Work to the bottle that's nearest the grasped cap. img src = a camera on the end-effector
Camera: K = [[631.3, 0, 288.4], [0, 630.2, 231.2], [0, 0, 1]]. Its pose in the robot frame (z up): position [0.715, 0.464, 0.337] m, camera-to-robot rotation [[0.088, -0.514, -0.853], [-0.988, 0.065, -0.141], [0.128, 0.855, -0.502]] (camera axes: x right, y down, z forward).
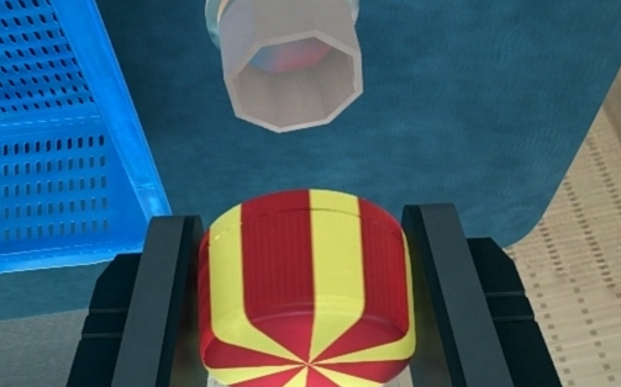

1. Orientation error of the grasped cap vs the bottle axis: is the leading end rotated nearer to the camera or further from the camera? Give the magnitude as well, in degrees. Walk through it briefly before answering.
If it were straight, the grasped cap would be seen about 62° from end-on
It's seen about 54° from end-on
Its tail end leans 62 - 54 = 8° nearer to the camera, so its leading end points further from the camera
Final answer: 8° further
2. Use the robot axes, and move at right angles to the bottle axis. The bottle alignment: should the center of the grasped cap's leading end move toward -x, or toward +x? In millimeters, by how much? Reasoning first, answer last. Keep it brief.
Move to the right ≈ 3.6 mm, along [0.20, -0.98, 0.00]
Move further from the camera ≈ 0.5 mm, along [-0.98, -0.20, 0.00]
x: 3.6 × 0.2 + 0.5 × -0.98 = 0.2 mm
Final answer: 0.2 mm +x
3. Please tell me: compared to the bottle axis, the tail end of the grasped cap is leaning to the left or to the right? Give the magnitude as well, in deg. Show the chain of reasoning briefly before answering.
Leading end at [303, 256]
10 mm back along its center line: [305, 313]
If it were straight, that would be at [312, 317]
The difference has a component of 5.9 px to the left
At about 6.92 px/mm, that's 5.9 / 6.92 = 0.9 mm
Its tail end leans asin(0.9 / 10) = 5° that way, so its leading end points to the right
Final answer: 5° left
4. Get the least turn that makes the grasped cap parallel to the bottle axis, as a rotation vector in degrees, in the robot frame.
[7, -7, 0]
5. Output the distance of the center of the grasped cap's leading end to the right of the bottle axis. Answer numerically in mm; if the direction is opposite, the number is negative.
-3.6
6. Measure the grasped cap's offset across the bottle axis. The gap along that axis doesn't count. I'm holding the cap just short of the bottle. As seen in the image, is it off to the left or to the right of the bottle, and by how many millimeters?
To the left, 3.6 mm
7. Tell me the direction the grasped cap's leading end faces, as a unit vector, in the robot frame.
[-0.12, -0.11, -0.99]
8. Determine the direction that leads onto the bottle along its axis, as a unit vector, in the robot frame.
[0.00, 0.00, -1.00]
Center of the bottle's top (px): [295, 86]
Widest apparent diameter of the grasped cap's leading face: 207 px
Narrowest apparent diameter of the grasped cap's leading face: 122 px
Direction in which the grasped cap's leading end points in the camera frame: [-0.03, -0.79, 0.62]
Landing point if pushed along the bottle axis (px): [276, 87]
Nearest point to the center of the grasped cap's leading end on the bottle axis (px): [326, 254]
